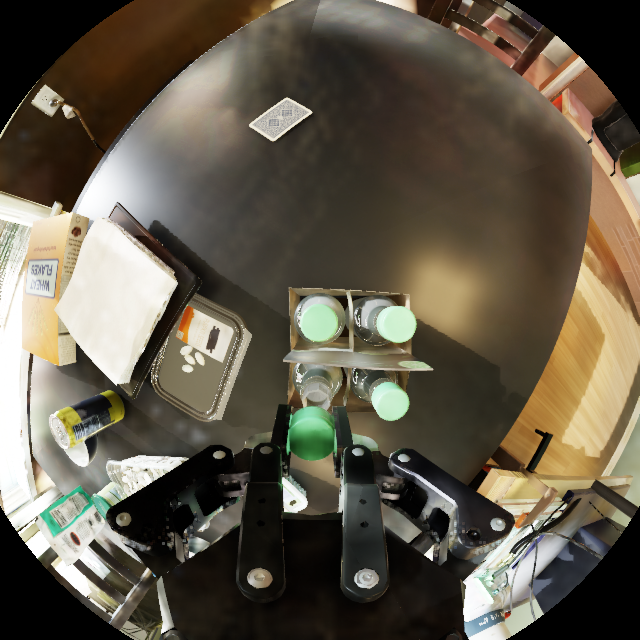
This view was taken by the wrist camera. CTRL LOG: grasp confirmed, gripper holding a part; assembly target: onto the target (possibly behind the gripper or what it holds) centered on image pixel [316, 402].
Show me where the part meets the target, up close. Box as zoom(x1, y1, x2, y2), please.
zoom(260, 350, 360, 450)
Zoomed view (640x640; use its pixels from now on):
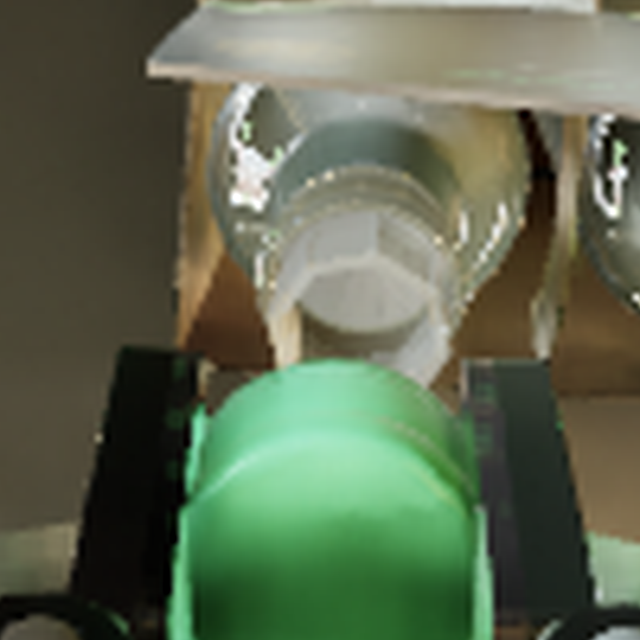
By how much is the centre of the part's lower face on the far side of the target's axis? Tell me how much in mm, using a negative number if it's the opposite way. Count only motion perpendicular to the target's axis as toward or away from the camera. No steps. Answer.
0.0
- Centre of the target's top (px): [359, 337]
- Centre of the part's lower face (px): [334, 489]
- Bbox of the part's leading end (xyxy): [191, 356, 478, 613]
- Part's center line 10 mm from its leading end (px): [333, 536]
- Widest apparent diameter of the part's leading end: 287 px
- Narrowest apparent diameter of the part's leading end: 255 px
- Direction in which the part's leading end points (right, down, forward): [-0.02, 0.01, 1.00]
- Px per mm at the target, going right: 9.1
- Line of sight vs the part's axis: 23 degrees
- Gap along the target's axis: 38.4 mm
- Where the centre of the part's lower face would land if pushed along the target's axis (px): [345, 336]
